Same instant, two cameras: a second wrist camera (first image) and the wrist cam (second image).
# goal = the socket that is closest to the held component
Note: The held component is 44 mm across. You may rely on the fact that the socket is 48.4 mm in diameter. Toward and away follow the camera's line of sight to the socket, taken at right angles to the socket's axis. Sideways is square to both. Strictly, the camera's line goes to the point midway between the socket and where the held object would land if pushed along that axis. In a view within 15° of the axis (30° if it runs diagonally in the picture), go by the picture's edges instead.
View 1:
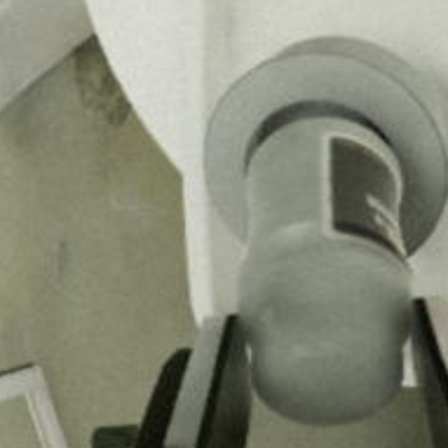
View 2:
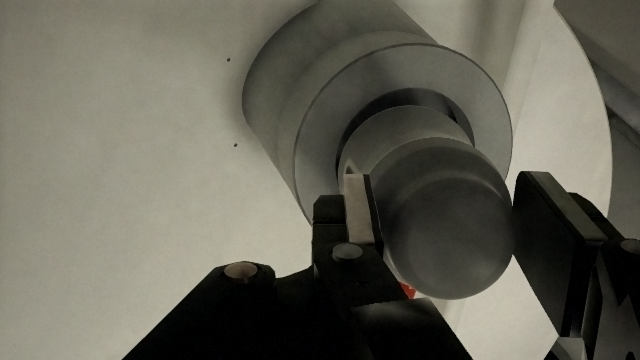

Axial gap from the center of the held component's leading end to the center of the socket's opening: 9.2 mm
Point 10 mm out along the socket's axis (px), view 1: (312, 192)
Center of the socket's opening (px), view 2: (406, 160)
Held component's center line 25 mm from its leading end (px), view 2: (420, 193)
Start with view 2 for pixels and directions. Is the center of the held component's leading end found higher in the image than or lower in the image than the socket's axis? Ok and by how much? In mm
1.5 mm lower
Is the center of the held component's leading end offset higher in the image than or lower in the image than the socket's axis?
Lower
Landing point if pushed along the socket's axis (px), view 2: (397, 165)
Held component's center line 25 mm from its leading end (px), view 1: (324, 240)
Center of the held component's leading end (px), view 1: (323, 186)
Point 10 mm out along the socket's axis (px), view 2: (417, 170)
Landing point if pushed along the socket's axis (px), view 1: (330, 173)
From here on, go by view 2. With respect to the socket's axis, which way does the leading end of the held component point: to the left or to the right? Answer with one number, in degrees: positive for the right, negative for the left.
11.5
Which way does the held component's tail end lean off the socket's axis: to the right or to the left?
Left
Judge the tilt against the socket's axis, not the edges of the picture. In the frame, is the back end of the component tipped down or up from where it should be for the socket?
up
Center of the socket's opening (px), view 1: (320, 177)
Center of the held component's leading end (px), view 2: (407, 174)
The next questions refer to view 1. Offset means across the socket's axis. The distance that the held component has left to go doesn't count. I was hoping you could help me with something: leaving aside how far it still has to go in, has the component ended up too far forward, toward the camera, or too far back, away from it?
forward
